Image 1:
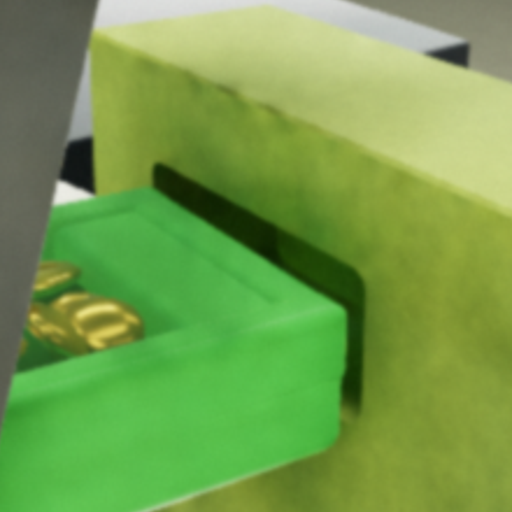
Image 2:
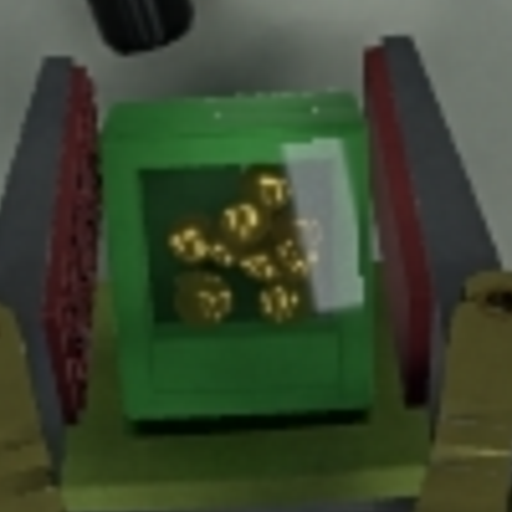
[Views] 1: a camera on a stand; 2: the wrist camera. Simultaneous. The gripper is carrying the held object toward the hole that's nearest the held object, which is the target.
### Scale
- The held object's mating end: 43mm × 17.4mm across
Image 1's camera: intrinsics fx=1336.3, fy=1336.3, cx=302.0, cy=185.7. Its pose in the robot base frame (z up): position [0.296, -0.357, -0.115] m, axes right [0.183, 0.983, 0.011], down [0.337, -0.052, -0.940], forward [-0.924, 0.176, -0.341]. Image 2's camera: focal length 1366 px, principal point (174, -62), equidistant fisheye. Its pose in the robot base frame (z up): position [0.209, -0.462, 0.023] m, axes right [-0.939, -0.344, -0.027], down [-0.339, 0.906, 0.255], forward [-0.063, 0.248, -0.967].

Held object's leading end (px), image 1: (242, 303)
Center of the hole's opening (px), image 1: (247, 283)
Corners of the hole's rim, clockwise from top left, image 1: (151, 157), (365, 274), (360, 432), (155, 290)
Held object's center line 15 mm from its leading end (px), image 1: (127, 334)
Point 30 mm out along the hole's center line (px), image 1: (7, 349)
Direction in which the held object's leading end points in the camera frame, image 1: [0.82, -0.18, 0.54]
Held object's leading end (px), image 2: (248, 391)
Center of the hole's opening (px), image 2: (250, 402)
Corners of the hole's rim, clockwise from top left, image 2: (128, 380), (370, 364), (380, 422), (122, 438)
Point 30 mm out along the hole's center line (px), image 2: (238, 254)
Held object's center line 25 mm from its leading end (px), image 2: (241, 269)
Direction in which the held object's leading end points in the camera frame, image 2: [0.07, 0.96, 0.26]
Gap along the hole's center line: 1 mm
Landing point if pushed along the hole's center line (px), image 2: (248, 395)
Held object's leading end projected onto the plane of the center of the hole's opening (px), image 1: (248, 301)
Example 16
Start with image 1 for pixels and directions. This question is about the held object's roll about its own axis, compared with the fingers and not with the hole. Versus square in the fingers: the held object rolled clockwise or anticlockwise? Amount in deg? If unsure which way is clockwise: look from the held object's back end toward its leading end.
1° clockwise
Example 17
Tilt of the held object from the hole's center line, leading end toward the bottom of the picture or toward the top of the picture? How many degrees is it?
1° down
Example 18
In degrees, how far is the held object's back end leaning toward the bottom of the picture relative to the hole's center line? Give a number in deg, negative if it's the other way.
-1
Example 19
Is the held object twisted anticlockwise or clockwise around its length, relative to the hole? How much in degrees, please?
1° clockwise
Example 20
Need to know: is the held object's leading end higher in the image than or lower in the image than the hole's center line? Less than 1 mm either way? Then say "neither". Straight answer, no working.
Lower
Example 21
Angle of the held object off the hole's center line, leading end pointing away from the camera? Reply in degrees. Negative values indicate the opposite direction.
-1
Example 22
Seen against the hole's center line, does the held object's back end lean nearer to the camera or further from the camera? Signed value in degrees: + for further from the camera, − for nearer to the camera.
1
